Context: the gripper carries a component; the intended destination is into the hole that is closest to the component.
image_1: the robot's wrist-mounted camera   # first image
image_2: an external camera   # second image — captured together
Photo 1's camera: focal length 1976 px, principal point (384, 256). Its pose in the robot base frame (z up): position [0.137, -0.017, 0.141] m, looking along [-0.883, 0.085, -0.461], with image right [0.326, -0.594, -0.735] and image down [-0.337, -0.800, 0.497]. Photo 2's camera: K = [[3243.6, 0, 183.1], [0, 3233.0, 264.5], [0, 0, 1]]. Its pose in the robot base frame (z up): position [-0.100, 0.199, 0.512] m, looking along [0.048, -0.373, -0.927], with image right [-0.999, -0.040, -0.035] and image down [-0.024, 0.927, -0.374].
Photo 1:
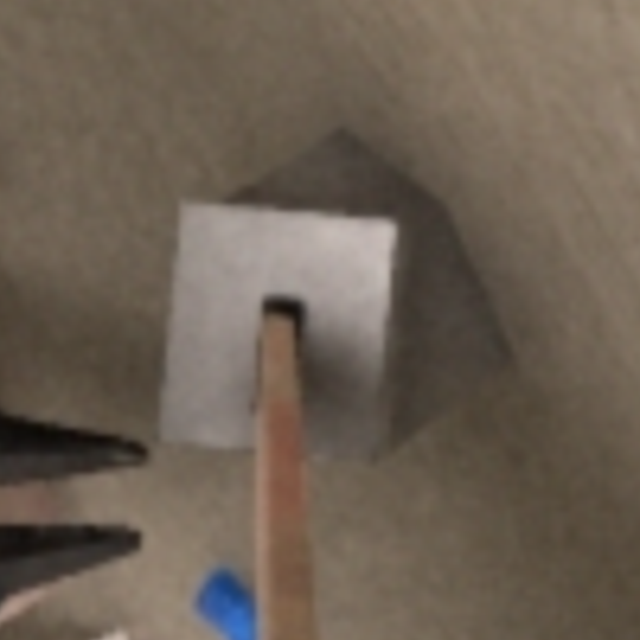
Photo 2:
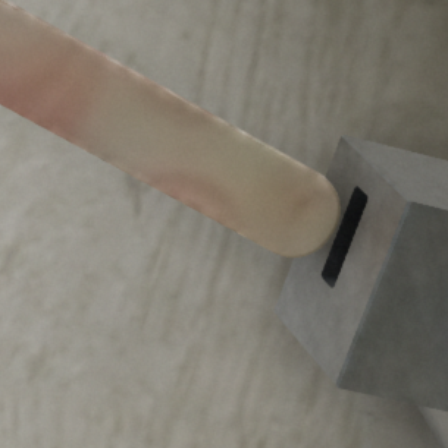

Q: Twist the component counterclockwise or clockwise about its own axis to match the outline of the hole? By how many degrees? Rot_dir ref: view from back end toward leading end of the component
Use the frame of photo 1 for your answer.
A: Clockwise, 1 degree
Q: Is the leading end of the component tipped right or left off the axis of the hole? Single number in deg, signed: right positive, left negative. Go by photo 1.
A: -8
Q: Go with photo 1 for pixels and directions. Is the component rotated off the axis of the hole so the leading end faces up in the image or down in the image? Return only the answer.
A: Up
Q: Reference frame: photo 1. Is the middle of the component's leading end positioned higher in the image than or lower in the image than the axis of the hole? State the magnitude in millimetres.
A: 0 mm
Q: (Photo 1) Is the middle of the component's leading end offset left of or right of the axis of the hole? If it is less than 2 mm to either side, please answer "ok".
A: ok
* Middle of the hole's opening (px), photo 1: (278, 357)
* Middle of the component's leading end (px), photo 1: (275, 360)
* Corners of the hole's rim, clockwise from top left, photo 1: (263, 294), (305, 298), (293, 421), (251, 417)
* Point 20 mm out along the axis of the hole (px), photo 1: (257, 357)
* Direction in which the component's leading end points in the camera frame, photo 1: [-0.06, -0.17, 0.98]
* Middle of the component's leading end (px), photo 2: (330, 231)
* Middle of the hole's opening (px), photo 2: (344, 237)
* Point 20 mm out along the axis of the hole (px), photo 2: (232, 210)
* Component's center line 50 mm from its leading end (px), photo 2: (61, 84)
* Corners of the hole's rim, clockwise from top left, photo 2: (356, 184), (368, 197), (332, 289), (320, 276)
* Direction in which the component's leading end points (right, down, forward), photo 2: [0.83, 0.45, 0.32]
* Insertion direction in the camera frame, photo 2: [0.89, 0.20, 0.41]
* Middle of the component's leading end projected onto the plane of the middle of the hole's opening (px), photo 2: (345, 234)
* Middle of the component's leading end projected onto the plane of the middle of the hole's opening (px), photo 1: (278, 360)
